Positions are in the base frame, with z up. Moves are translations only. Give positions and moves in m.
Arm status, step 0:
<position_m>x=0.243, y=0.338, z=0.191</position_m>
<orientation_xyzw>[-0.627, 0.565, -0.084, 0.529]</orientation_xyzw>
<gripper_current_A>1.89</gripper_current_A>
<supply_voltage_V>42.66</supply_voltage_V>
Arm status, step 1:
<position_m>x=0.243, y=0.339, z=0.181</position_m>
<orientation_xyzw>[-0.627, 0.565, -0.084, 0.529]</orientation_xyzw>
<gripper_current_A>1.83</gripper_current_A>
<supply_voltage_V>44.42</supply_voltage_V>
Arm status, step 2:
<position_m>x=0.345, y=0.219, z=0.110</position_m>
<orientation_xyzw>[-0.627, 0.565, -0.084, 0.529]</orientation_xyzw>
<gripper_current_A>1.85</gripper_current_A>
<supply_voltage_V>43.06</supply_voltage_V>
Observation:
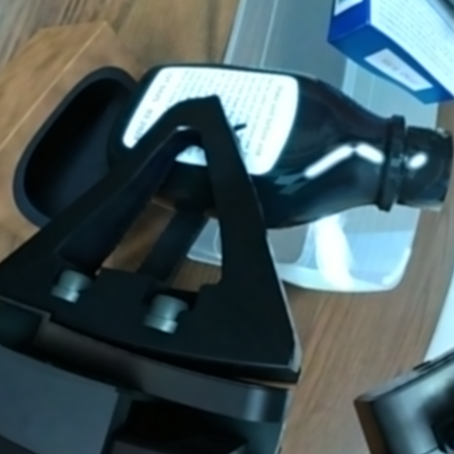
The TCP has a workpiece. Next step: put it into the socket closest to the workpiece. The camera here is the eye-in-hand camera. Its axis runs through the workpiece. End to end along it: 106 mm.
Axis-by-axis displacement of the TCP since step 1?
x=0.102, y=-0.120, z=-0.071
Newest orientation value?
[-0.627, 0.565, -0.084, 0.529]
